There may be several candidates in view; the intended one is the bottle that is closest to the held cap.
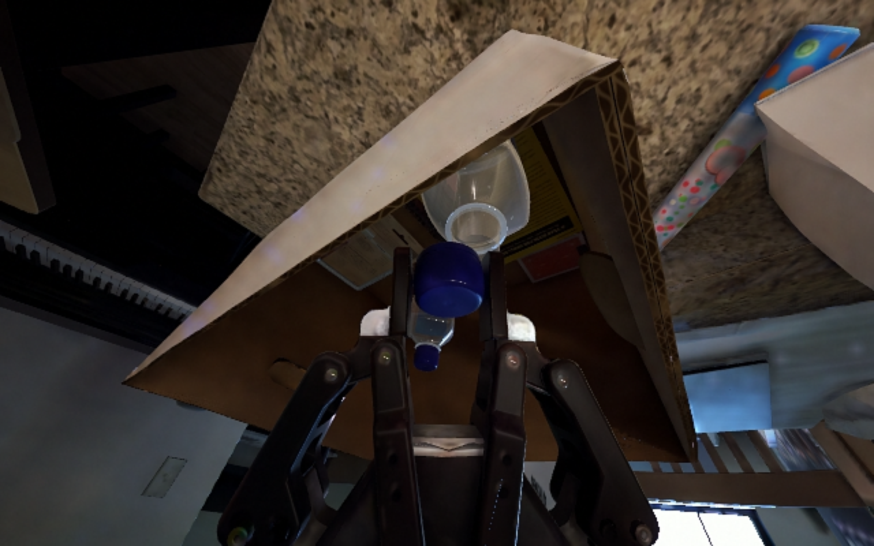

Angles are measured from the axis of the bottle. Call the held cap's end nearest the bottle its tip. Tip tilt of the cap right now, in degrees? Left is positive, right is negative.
+6°
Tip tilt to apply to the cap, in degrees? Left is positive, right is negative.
-6°
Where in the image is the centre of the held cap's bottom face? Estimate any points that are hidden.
(448, 263)
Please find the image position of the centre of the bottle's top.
(475, 253)
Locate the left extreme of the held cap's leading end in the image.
(416, 264)
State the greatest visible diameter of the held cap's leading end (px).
64 px
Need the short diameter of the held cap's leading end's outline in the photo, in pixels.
41 px
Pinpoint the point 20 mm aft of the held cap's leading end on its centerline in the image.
(449, 299)
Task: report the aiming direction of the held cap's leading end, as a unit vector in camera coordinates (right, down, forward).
[0.00, -0.78, 0.62]
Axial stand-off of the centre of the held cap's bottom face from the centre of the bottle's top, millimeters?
7.5 mm
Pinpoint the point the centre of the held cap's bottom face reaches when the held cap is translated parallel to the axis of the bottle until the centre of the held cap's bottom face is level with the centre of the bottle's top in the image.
(449, 252)
